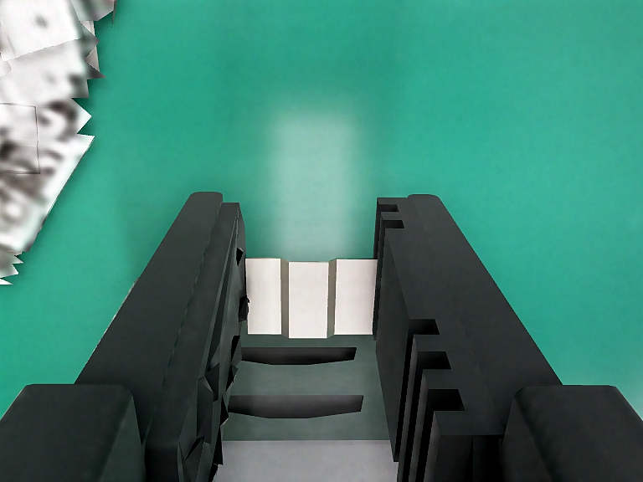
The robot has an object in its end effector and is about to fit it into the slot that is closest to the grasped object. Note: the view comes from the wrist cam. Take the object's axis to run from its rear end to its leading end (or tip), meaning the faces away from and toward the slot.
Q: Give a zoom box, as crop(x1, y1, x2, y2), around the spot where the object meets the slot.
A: crop(110, 140, 440, 470)
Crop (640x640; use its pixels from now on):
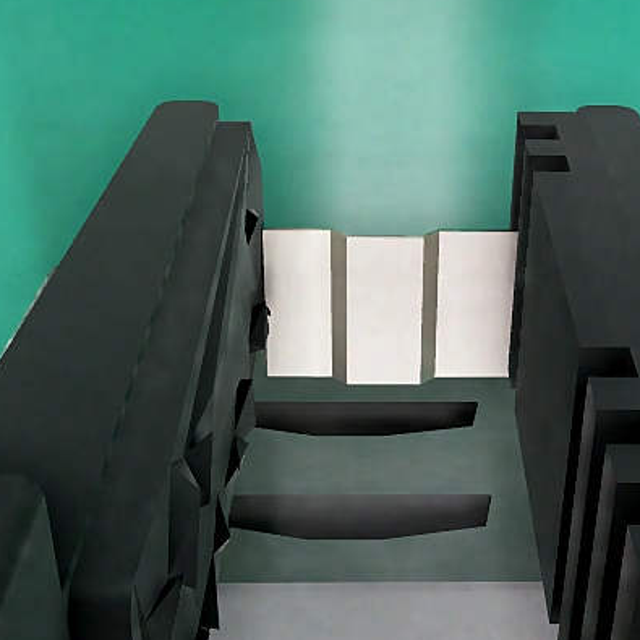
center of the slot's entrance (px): [357, 516]
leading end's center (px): [395, 372]
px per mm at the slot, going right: 14.6
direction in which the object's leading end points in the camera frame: [-0.02, 0.92, 0.38]
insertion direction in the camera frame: [-0.02, 0.92, 0.40]

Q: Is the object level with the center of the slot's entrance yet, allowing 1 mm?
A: no
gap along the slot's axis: 12 mm
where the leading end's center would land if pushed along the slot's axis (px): [392, 521]

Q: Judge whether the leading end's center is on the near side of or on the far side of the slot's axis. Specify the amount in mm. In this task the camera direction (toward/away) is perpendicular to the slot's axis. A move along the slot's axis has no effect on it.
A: 1 mm to the near side

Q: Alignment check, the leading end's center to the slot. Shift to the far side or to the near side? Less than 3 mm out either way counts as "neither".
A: neither

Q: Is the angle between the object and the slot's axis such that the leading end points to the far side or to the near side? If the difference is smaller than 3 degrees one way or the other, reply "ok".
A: ok
